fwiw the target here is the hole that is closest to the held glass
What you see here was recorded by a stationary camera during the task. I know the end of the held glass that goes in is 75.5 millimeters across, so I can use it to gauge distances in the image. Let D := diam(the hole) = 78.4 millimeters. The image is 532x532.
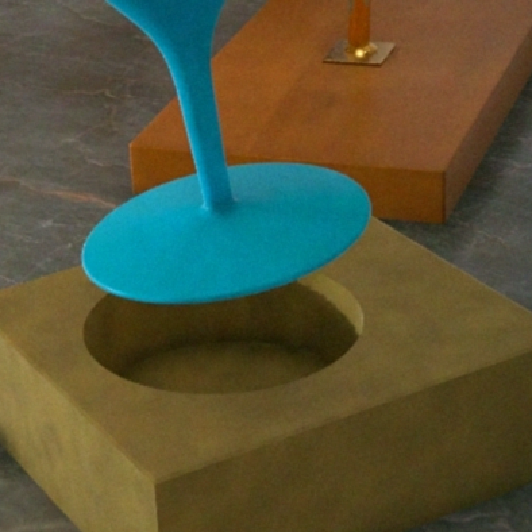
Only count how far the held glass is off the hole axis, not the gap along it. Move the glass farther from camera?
Yes
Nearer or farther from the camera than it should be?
nearer
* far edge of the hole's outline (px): (218, 259)
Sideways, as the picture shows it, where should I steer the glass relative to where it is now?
Further left
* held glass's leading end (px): (225, 232)
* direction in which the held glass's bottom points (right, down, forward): [0.23, 0.86, 0.46]
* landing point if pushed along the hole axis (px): (232, 365)
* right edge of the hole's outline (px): (362, 313)
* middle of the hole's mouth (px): (221, 322)
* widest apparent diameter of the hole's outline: 280 px
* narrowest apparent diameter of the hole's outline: 134 px
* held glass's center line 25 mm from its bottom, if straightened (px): (219, 143)
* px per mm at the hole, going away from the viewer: 1.7
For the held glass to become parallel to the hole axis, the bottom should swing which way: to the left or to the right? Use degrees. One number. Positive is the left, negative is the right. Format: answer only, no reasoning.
8
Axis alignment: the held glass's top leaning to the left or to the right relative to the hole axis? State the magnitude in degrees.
8° left
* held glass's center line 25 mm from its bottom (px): (206, 145)
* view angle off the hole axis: 61°
